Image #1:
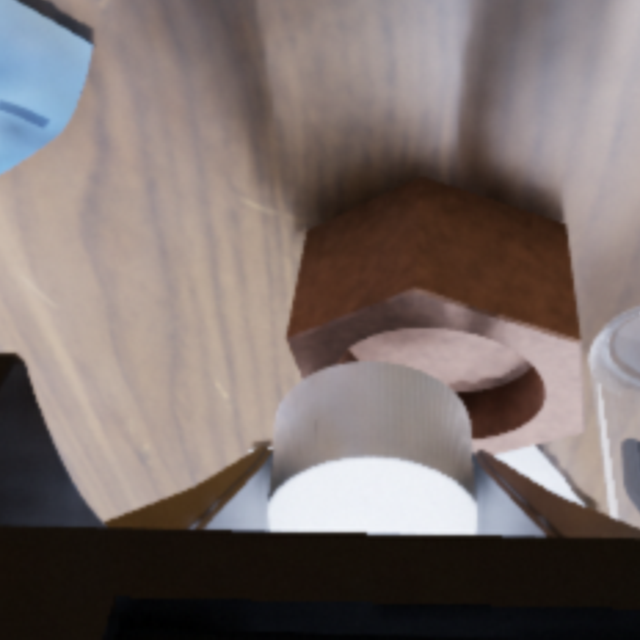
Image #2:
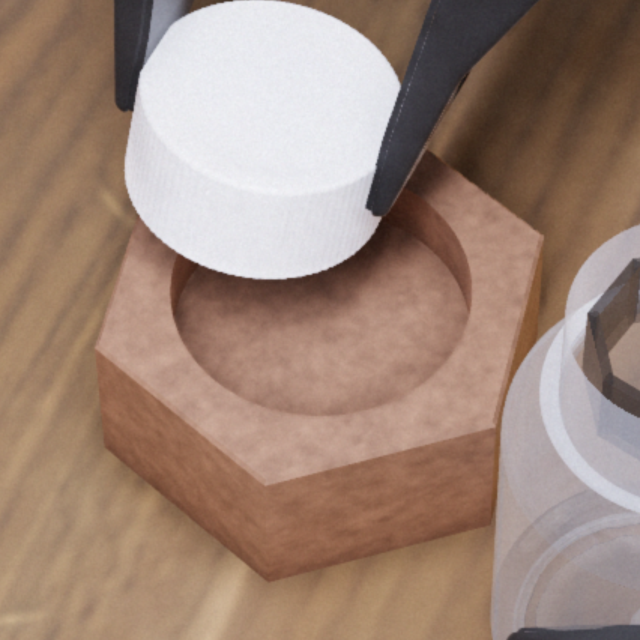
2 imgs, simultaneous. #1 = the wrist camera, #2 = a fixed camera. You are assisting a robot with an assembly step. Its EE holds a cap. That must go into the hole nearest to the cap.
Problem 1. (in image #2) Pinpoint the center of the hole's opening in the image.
(320, 289)
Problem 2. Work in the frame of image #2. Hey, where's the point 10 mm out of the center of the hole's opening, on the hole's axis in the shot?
(320, 248)
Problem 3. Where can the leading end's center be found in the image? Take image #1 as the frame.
(372, 428)
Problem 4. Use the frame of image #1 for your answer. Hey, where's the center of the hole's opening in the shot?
(438, 388)
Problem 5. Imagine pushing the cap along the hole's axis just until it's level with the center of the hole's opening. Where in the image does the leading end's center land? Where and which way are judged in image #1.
(377, 366)
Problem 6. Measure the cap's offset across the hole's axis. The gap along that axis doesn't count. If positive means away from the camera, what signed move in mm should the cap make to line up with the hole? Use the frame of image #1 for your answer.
+5.6 mm
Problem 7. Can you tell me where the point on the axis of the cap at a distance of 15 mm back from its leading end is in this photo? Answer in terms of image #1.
(372, 510)
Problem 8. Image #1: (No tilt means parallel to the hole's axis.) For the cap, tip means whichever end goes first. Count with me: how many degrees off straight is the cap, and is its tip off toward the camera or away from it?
10 degrees, away from the camera.
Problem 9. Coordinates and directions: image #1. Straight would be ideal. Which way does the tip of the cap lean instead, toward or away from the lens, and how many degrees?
Away from the lens, 10°
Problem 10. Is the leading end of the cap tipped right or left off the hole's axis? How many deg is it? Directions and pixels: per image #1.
left, 6°
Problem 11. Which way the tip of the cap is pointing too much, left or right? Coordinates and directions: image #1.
It points too much to the left.
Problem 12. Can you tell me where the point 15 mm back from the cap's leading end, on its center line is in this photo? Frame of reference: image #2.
(270, 107)
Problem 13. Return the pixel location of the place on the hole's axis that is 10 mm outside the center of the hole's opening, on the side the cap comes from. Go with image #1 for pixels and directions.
(436, 439)
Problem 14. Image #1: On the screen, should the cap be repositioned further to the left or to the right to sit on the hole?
It should be repositioned further to the right.
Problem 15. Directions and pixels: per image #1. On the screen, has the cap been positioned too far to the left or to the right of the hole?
It has been positioned too far to the left.
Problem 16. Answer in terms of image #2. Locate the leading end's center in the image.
(255, 180)
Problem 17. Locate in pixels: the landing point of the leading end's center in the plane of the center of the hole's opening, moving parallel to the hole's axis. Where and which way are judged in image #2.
(257, 230)
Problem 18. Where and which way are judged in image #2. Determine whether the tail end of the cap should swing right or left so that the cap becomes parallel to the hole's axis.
left
